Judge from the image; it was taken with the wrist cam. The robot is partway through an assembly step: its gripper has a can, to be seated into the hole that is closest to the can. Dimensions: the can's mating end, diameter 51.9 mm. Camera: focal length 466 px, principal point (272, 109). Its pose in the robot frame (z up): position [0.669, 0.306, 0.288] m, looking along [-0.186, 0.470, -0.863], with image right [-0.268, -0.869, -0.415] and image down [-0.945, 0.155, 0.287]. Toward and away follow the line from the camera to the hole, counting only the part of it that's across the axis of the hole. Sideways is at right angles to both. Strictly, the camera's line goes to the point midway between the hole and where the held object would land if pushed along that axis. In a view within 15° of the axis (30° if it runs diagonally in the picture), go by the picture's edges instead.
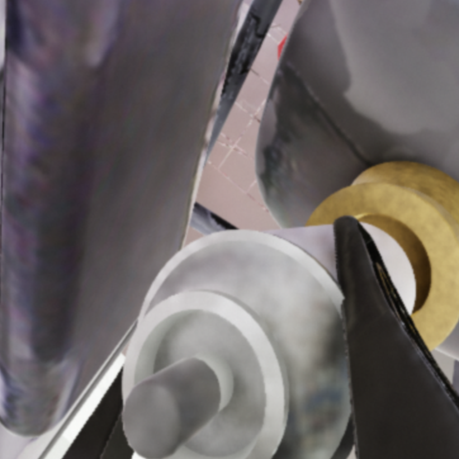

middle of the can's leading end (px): (354, 281)
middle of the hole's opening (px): (374, 268)
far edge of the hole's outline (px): (329, 290)
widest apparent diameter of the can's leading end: 127 px
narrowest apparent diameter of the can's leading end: 114 px
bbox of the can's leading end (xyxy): [298, 221, 415, 345]
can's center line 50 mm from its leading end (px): (325, 301)
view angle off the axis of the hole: 16.4°
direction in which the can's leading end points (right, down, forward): [0.36, 0.20, 0.91]
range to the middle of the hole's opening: 24.3 cm
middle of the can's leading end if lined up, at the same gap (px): (360, 275)
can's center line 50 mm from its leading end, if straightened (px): (311, 302)
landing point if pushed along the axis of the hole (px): (369, 274)

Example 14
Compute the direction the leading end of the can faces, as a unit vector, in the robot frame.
[-0.46, 0.15, -0.88]

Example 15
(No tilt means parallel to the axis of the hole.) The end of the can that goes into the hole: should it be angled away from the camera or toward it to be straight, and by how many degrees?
Toward the camera, 5.3°

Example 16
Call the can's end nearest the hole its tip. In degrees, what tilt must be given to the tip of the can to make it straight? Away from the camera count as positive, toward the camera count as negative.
-5.3°

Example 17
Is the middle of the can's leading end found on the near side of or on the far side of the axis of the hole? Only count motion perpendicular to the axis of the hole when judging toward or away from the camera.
far side

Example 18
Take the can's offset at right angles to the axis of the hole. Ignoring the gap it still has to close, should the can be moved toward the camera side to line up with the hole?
Yes

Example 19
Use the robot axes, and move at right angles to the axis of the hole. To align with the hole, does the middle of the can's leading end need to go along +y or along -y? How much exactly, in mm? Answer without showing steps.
-y, 3 mm

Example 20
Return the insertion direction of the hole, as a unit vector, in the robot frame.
[-0.45, 0.05, -0.89]

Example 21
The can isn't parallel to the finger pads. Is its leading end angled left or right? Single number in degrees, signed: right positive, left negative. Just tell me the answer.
-0.8
